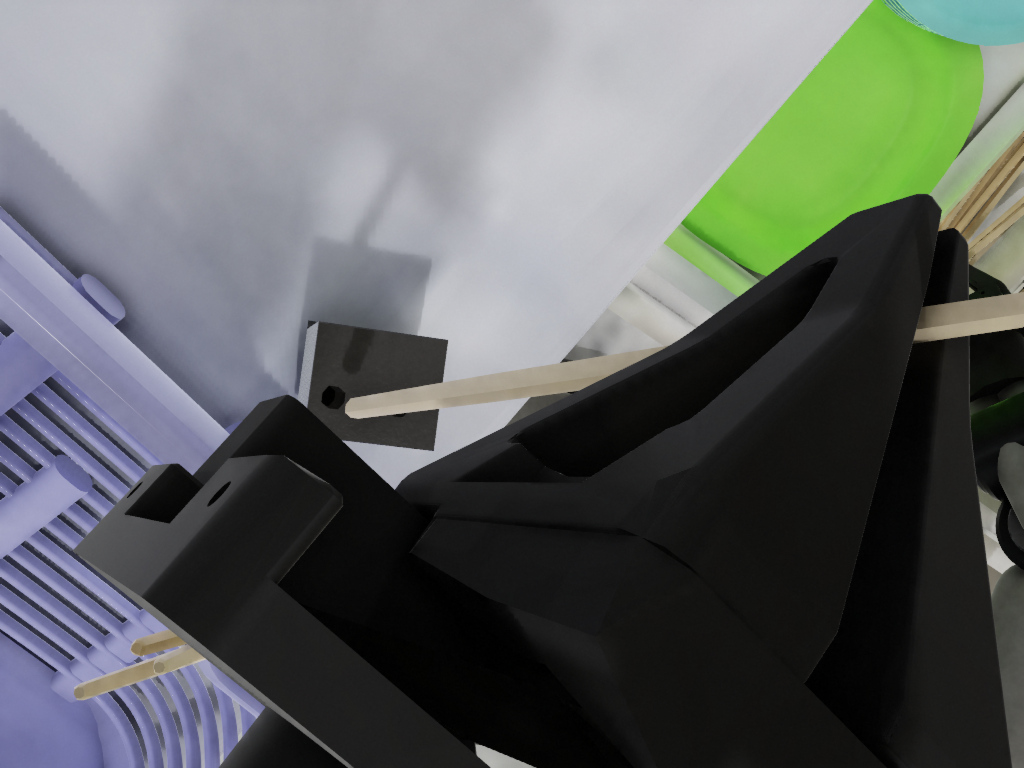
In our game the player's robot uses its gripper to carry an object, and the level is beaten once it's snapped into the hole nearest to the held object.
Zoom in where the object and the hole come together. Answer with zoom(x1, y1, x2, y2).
zoom(310, 360, 410, 460)
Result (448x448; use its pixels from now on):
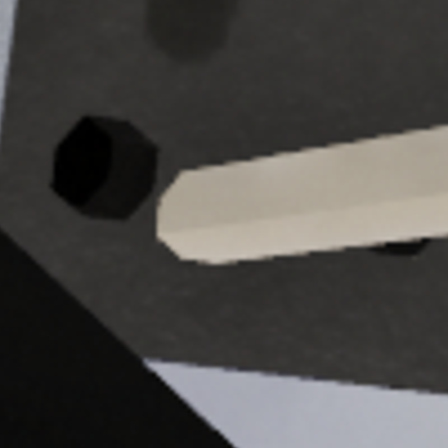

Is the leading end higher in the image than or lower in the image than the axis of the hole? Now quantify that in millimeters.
Lower, 3 mm

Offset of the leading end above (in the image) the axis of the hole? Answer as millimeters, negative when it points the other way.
-3

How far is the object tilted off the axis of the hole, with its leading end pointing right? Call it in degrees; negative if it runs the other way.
-13

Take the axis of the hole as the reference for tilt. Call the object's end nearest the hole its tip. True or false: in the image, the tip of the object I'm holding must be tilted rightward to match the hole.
True

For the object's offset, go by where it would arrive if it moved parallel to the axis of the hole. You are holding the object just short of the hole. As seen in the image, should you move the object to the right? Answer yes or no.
No

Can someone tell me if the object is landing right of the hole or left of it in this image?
It's landing right of it.

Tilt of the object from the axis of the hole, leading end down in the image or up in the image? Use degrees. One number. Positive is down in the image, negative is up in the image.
5

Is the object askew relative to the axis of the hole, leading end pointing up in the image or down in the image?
Down
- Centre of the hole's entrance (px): (105, 168)
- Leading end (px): (194, 218)
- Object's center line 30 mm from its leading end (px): (360, 193)
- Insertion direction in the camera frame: [-0.25, -0.01, 0.97]
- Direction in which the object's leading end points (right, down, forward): [-0.47, 0.07, 0.88]
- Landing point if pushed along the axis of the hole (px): (165, 208)
